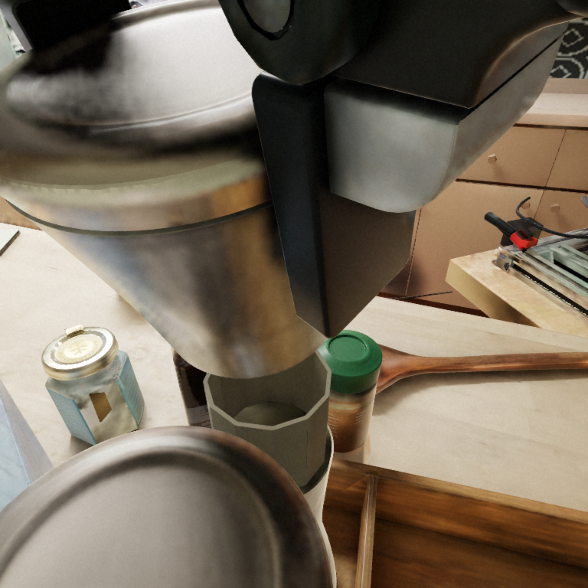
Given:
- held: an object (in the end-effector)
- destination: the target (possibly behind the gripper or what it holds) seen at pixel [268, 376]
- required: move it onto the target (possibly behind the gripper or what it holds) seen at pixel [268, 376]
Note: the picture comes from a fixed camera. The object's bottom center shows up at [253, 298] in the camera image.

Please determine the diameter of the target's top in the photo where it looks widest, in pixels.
127
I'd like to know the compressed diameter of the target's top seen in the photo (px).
93
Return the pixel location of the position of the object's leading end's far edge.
[247, 239]
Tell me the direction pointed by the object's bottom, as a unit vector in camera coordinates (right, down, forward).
[0.12, 0.63, 0.77]
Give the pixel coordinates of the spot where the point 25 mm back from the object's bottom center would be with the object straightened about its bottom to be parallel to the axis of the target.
[247, 211]
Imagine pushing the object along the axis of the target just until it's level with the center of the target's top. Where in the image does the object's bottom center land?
[259, 390]
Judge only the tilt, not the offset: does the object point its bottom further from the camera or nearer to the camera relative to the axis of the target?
Further
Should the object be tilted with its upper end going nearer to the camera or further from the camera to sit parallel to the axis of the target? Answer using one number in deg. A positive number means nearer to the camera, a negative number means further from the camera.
-16
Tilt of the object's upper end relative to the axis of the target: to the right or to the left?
Left
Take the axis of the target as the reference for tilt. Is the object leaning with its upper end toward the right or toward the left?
Its upper end is leaning toward the left.
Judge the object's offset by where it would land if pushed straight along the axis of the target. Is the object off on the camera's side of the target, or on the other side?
the camera's side
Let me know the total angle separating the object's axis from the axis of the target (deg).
18
